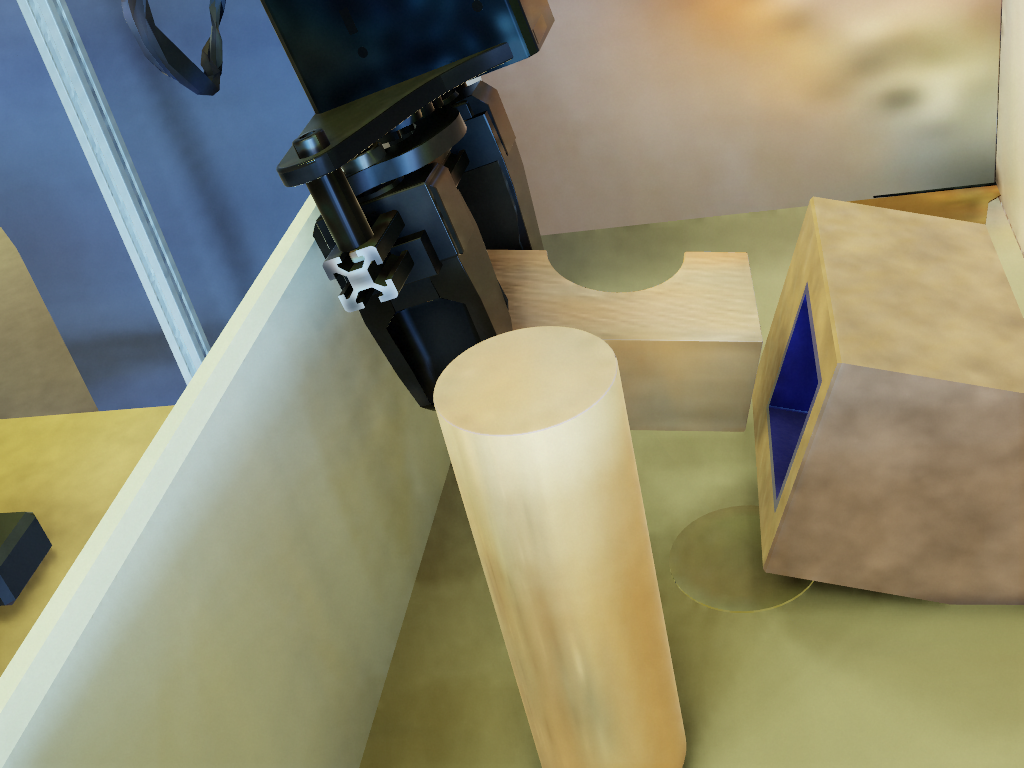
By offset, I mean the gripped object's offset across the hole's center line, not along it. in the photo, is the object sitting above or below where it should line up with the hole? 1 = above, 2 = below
1
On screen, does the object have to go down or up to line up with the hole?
Down
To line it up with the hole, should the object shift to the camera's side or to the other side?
the camera's side
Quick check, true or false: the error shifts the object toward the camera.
False
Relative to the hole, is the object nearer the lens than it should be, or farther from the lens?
Farther
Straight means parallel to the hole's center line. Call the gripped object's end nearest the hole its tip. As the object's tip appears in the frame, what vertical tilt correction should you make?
Tip tilted down
